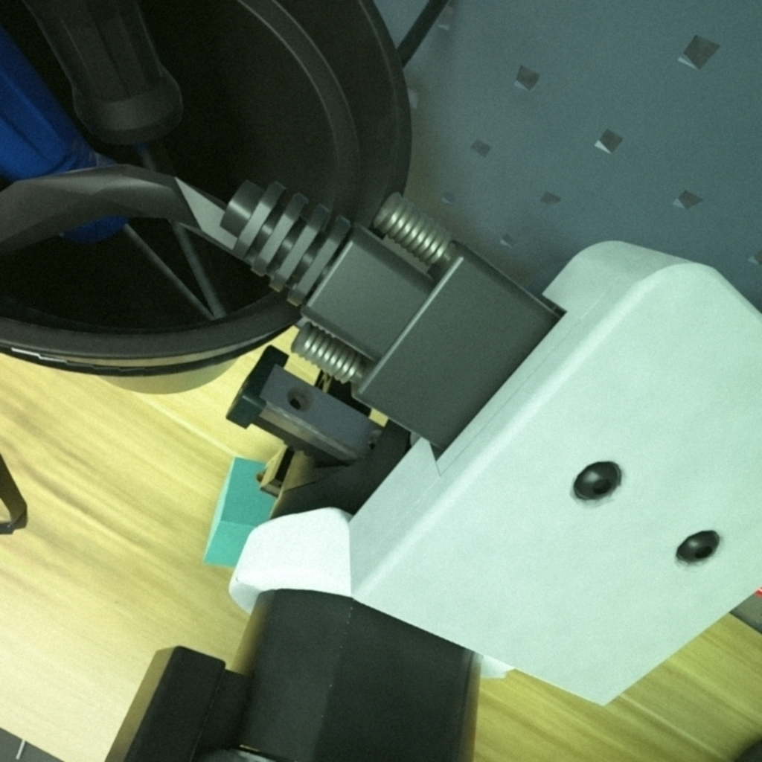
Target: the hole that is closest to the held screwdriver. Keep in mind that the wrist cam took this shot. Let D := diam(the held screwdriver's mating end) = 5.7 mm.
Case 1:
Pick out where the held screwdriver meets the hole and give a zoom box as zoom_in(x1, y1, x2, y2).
zoom_in(220, 430, 320, 530)
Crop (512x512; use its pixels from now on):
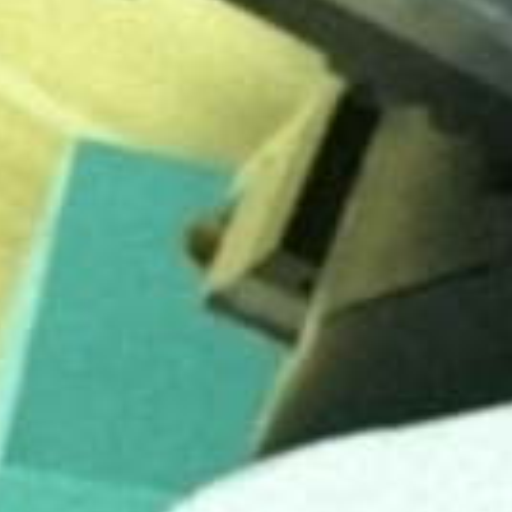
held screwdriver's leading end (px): [223, 220]
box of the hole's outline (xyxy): [185, 218, 246, 271]
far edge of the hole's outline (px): [227, 220]
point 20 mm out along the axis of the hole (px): [263, 144]
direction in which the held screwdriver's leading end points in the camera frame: [-0.58, 0.51, 0.64]
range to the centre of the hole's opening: 27.8 cm
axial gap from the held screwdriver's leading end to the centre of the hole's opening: 4.0 mm
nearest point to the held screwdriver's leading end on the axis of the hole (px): [225, 225]
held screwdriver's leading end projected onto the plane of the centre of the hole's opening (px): [214, 239]
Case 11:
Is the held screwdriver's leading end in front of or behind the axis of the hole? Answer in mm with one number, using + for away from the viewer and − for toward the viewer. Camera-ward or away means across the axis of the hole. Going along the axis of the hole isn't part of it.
0.5
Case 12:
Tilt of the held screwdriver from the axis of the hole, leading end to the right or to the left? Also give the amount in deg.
Can't tell exactly from this view: somewhere between 29 degrees left and 1 degree right. A closer look or another angle would help.
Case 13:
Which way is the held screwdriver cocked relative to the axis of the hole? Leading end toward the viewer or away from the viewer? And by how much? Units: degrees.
Can't tell exactly from this view: somewhere between 1 degree toward and 29 degrees away. A closer look or another angle would help.
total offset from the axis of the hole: 0.7 mm
